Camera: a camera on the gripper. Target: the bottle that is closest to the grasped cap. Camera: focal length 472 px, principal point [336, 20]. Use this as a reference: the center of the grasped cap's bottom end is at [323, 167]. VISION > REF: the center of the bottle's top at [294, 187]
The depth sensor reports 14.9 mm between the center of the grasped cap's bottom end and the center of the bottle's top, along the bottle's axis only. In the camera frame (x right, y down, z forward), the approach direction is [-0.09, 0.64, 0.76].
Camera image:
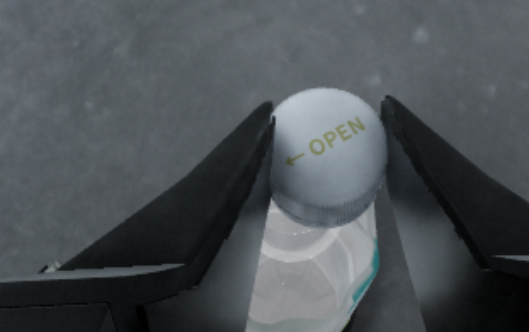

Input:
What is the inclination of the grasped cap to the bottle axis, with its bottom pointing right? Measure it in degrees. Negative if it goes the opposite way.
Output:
3
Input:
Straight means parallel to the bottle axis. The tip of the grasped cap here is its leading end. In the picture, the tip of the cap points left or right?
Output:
right
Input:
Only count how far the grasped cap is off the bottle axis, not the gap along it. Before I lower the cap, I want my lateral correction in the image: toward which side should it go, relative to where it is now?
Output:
The left.
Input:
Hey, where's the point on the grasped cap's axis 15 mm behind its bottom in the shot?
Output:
[324, 141]
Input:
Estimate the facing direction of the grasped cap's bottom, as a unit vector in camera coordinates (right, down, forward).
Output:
[-0.03, 0.64, 0.77]
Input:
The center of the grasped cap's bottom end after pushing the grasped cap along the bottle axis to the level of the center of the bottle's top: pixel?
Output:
[319, 189]
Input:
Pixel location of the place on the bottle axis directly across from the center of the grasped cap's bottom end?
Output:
[295, 165]
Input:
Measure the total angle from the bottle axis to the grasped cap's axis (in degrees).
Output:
3°
